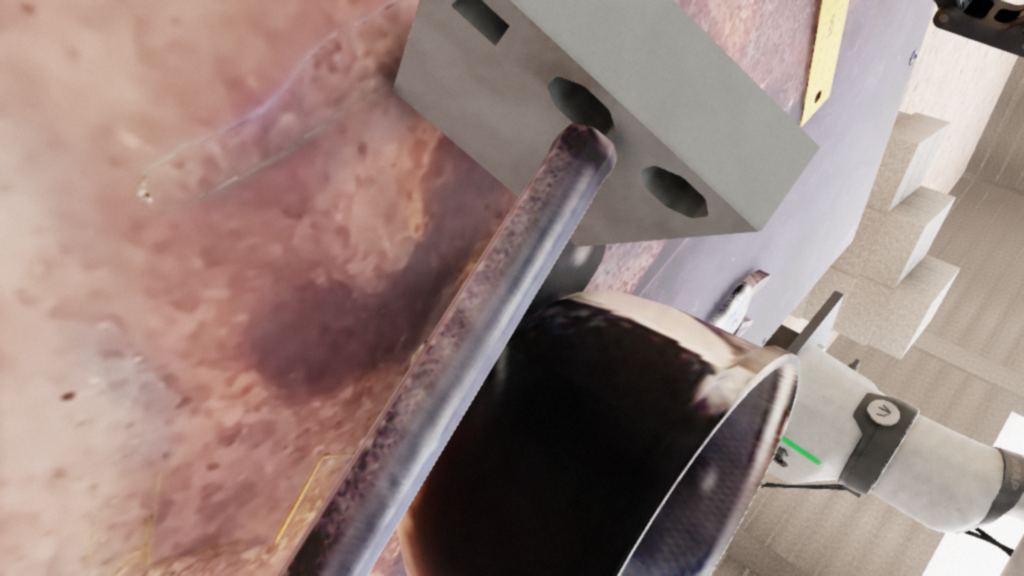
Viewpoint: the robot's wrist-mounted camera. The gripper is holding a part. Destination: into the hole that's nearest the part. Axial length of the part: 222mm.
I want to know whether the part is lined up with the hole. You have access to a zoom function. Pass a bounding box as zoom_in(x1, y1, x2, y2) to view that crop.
zoom_in(390, 80, 730, 420)
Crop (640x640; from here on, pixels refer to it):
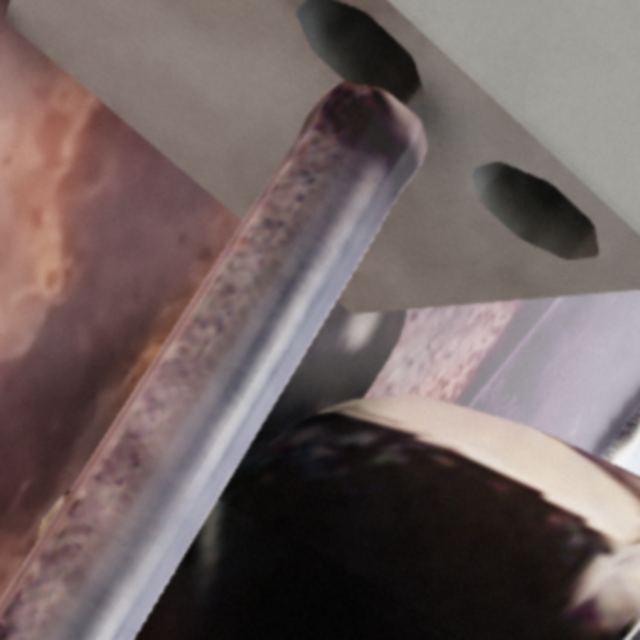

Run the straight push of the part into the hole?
Not yet. Tilt the part's tail end 5° left and 9° away from the camera, pivoting on its leading end. Shift the part 5 mm left and 1 mm towards the camera. Then push it straight in.

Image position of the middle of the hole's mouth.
(359, 53)

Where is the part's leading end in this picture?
(379, 114)

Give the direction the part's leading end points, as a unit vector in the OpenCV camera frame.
[0.50, -0.82, 0.27]

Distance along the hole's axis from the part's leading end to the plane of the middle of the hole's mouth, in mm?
3 mm

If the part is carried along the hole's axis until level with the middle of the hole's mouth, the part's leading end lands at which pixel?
(398, 90)
